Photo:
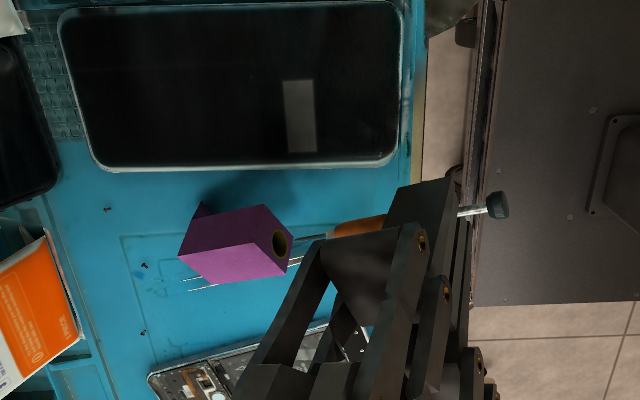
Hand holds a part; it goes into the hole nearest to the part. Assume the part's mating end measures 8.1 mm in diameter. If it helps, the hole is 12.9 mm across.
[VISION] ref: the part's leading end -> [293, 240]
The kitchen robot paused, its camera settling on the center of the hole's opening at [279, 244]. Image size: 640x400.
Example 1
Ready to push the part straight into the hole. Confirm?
Not yet. Swing the part's back end 6° further from the camera, pivoting on its leading end. Then push it straight in.
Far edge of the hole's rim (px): [286, 242]
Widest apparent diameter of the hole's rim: 26 px
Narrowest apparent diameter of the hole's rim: 14 px
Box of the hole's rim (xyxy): [272, 231, 286, 256]
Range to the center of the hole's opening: 22.9 cm
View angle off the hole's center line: 58°
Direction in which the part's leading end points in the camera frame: [-0.83, 0.19, 0.53]
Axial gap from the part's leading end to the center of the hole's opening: 8.3 mm
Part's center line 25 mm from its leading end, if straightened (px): [339, 232]
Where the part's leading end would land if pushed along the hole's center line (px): [279, 243]
